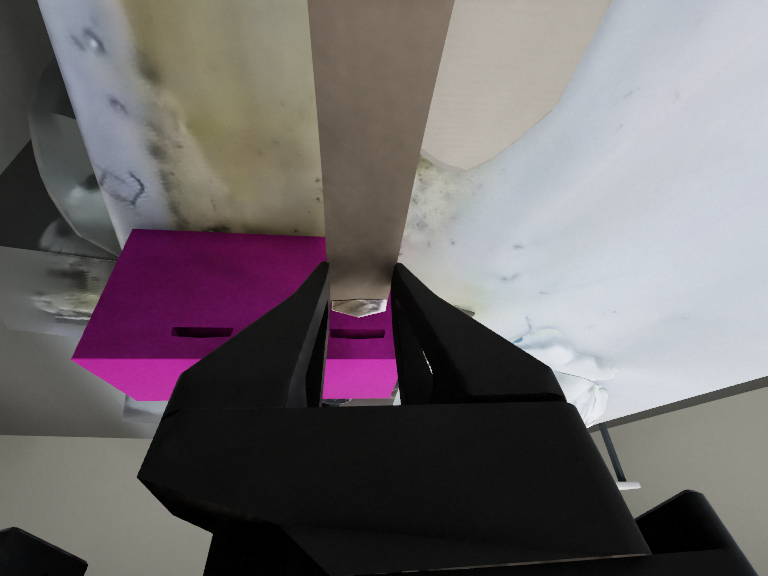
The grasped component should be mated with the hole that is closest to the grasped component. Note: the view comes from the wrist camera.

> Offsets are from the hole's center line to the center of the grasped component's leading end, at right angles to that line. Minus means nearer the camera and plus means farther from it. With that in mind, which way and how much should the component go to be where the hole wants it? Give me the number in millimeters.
-2.6 mm

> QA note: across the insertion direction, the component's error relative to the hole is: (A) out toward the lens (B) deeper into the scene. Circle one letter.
B

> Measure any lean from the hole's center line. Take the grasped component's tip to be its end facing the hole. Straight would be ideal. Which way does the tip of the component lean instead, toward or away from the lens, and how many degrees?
Away from the lens, 3°
